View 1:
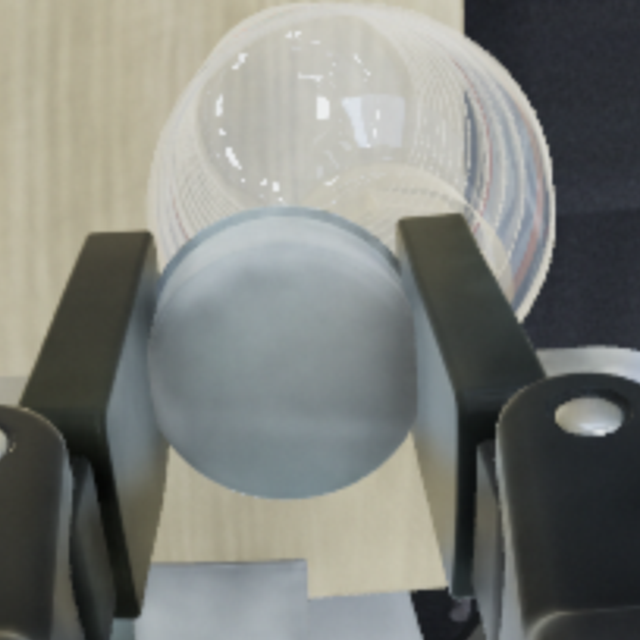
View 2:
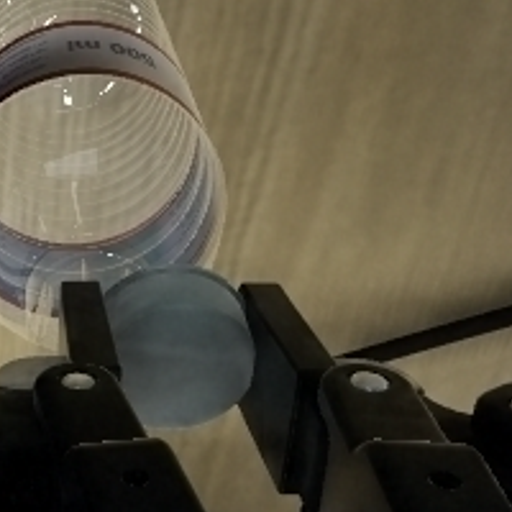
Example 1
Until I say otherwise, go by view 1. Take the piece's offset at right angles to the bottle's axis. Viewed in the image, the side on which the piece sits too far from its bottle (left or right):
Left
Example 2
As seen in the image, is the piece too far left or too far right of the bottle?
Too far left
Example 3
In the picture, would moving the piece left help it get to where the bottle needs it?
No
